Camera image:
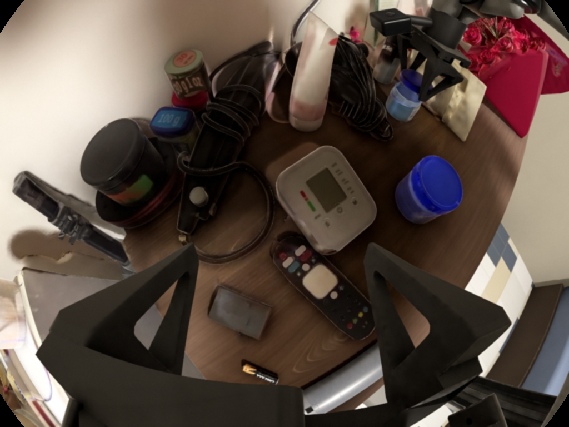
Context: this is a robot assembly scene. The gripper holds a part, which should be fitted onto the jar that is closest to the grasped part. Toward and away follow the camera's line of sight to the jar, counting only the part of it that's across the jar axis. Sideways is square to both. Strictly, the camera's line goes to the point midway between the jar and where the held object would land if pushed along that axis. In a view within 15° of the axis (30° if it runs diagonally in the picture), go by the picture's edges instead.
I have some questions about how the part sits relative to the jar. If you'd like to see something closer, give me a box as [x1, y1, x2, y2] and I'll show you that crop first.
[360, 30, 460, 130]
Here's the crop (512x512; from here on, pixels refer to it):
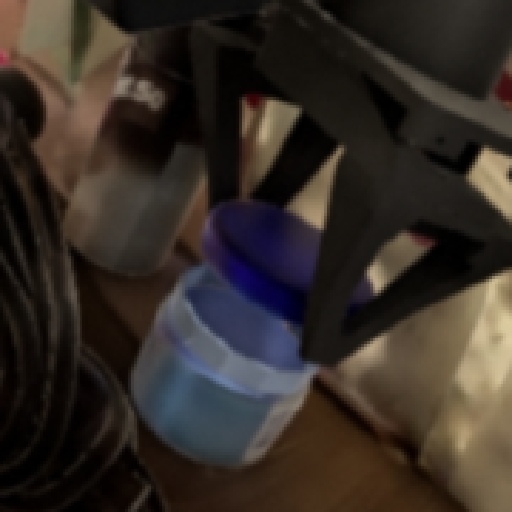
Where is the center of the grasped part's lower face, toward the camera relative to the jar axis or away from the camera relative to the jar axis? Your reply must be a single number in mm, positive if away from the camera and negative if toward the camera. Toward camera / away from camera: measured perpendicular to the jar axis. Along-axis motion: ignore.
2.4
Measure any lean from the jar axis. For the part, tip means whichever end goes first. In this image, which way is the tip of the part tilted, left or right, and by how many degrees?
Right, 4 degrees
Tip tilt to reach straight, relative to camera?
5° away from the camera.
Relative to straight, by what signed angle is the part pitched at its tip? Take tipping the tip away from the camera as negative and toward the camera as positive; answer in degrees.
+5°
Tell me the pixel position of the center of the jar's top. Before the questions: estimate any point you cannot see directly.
(253, 315)
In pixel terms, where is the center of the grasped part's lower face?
(282, 282)
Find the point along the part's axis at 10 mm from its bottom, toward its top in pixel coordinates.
(293, 258)
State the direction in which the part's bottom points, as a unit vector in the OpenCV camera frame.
[-0.01, 0.42, 0.91]
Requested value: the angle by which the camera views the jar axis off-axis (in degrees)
57°
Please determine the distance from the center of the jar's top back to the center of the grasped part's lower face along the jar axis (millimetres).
16.3 mm
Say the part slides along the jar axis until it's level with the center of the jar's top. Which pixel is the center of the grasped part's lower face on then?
(262, 316)
